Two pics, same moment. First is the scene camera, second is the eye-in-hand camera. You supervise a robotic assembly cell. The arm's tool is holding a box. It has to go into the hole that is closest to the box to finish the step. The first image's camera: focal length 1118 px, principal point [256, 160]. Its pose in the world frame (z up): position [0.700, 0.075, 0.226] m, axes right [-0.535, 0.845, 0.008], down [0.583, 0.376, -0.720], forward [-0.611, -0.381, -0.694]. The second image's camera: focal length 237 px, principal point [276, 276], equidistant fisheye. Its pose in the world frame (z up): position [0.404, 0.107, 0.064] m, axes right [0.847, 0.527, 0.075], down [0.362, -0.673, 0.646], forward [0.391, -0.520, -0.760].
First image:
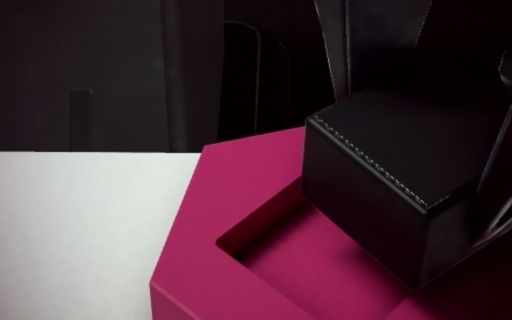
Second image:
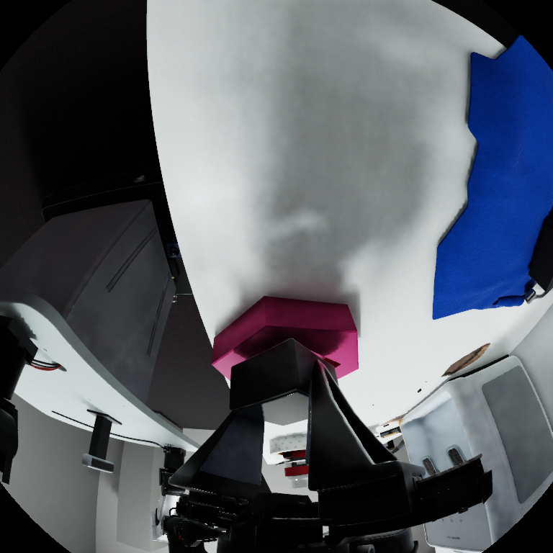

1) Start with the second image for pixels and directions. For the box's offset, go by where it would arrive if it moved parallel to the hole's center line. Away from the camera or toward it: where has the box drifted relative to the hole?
Toward it
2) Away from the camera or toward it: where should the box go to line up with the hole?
Away from it
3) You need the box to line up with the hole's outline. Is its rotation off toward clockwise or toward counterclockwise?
It's off toward clockwise.
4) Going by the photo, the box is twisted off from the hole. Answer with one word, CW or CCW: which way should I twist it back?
CCW
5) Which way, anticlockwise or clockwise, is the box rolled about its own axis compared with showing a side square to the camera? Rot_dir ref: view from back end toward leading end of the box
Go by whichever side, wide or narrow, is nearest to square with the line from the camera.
Anticlockwise
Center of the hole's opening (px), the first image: [344, 239]
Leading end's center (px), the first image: [416, 204]
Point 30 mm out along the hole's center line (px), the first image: [350, 165]
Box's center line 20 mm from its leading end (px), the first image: [425, 153]
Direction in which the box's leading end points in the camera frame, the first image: [-0.03, 0.73, 0.68]
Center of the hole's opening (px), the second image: [291, 370]
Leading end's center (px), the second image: [284, 367]
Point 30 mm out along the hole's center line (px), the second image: [296, 408]
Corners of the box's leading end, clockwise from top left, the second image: [230, 365], [291, 335], [335, 366], [279, 388]
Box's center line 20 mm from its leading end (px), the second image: [287, 395]
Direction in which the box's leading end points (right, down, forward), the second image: [-0.06, -0.63, 0.77]
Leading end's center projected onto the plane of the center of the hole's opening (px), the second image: [283, 356]
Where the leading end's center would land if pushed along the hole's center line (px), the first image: [413, 223]
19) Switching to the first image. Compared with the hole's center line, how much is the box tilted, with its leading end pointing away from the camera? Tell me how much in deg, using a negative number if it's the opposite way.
-1
